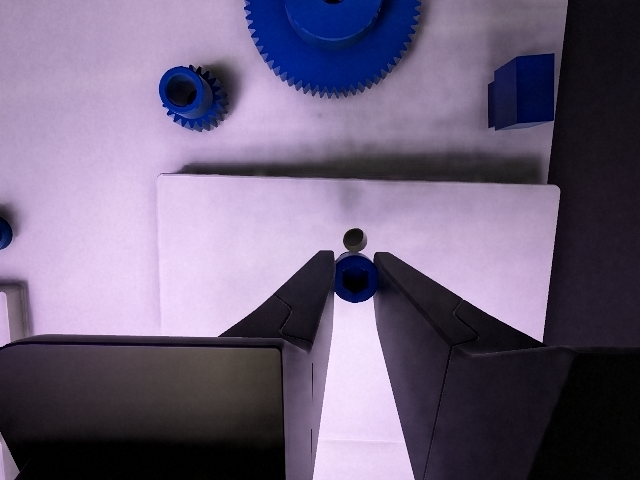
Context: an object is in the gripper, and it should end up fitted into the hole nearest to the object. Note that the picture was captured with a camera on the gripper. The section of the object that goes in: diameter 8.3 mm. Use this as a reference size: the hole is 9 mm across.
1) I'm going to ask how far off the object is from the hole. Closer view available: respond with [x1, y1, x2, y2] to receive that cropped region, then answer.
[290, 190, 390, 290]
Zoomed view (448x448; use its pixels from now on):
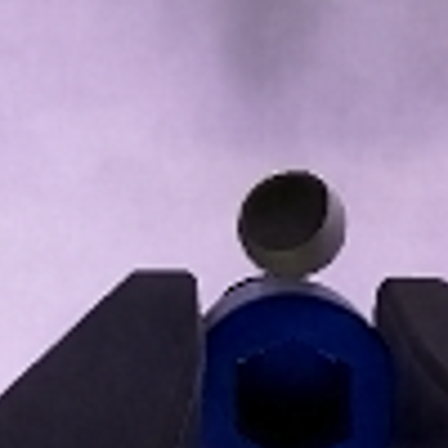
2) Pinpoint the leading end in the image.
(264, 329)
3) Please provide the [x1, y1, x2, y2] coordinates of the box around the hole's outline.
[239, 172, 346, 277]
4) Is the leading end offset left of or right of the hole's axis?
Left
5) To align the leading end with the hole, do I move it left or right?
Right
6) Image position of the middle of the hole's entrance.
(292, 225)
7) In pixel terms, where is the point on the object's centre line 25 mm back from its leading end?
(286, 390)
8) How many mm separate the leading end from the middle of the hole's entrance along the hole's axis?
Can't tell exactly when looking along the axis: about 7 to 22 mm. A side view would help.
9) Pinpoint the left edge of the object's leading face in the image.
(208, 329)
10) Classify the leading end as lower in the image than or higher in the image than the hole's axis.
Lower
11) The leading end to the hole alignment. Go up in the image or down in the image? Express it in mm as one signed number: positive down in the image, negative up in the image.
-5.4
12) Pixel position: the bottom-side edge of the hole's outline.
(291, 278)
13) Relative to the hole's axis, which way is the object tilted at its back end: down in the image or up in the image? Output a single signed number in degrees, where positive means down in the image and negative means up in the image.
-3
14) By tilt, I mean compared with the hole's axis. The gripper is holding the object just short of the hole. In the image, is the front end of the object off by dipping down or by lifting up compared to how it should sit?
down
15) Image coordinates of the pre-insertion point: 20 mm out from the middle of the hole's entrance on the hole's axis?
(314, 265)
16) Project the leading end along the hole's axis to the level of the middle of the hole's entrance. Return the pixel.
(251, 287)
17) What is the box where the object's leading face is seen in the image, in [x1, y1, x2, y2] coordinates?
[208, 273, 320, 384]
